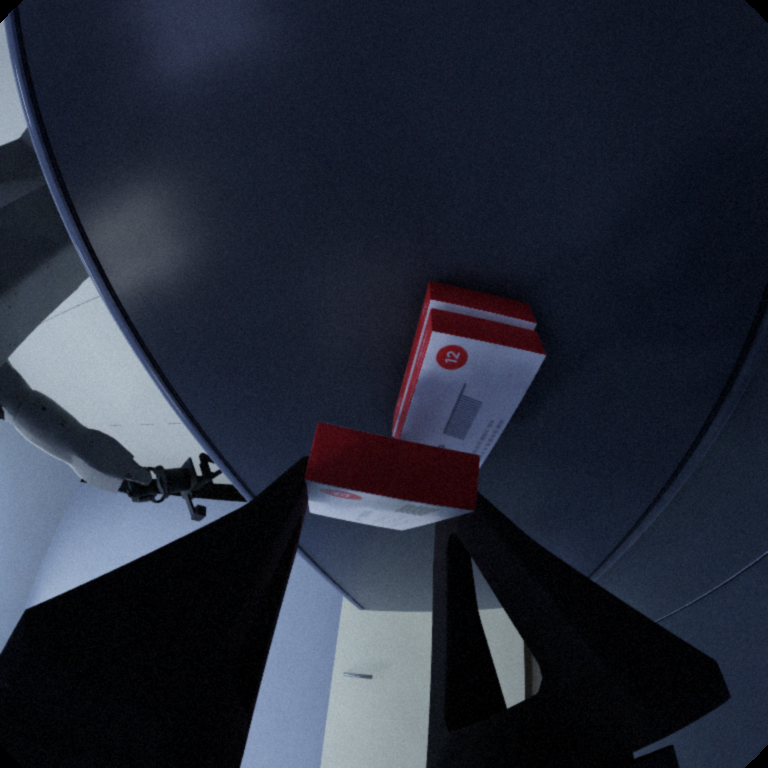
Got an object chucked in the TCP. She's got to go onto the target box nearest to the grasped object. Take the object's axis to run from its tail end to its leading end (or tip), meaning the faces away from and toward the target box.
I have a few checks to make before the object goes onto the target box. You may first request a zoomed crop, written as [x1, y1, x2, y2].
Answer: [160, 210, 610, 660]
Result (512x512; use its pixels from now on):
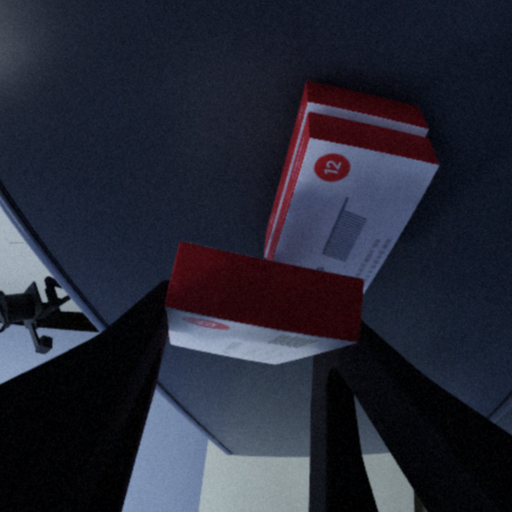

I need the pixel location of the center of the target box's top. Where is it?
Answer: x=339, y=239

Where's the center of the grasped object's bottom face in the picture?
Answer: x=246, y=298

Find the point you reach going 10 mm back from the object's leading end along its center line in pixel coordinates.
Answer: x=240, y=335

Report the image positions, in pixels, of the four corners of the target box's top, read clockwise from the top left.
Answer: x=308, y=136, x=442, y=165, x=358, y=304, x=261, y=291

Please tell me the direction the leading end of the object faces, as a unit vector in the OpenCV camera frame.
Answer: [0.16, -0.87, 0.46]

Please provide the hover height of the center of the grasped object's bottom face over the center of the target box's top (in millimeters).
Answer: 24.2

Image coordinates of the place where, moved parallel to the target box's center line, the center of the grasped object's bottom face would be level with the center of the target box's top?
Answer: x=253, y=230

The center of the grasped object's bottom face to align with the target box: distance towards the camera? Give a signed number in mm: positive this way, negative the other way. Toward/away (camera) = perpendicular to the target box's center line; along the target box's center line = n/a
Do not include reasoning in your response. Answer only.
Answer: -3.8

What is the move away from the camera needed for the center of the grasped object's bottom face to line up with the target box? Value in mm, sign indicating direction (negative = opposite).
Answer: 3.8

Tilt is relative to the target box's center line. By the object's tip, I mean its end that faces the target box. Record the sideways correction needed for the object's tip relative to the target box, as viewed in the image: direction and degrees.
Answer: Left, 6.0°

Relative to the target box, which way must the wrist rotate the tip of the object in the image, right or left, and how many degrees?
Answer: Left, 6.0 degrees

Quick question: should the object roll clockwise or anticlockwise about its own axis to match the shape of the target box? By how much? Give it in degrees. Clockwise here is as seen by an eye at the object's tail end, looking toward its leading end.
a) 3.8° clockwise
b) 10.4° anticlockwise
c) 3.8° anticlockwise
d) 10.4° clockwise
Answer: c

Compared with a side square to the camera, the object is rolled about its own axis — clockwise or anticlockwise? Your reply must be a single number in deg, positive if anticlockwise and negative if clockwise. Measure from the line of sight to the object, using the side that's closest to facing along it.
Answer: -7.1

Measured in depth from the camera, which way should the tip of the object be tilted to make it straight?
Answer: Away from the camera
